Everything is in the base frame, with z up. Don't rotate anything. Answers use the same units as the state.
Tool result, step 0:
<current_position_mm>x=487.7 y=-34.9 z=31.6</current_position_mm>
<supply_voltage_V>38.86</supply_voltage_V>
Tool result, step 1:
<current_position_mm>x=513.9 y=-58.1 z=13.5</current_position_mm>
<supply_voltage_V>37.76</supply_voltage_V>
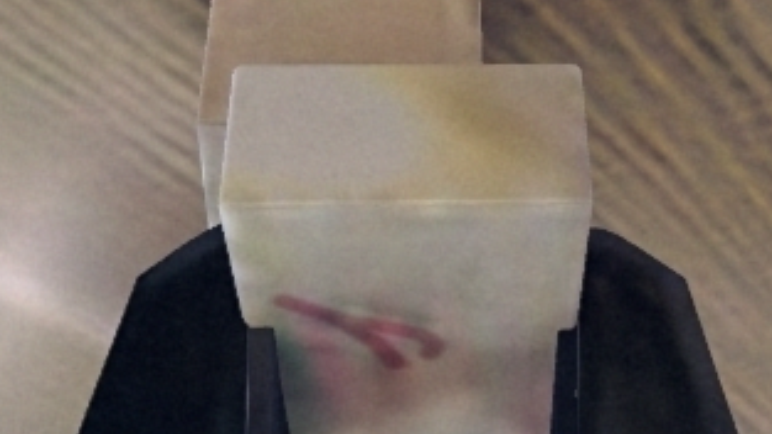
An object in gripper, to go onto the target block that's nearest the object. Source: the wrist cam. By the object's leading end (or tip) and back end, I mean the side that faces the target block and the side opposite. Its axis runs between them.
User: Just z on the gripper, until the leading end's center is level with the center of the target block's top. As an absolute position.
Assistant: x=513.9 y=-58.1 z=3.5
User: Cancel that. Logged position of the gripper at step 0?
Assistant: x=487.7 y=-34.9 z=31.6
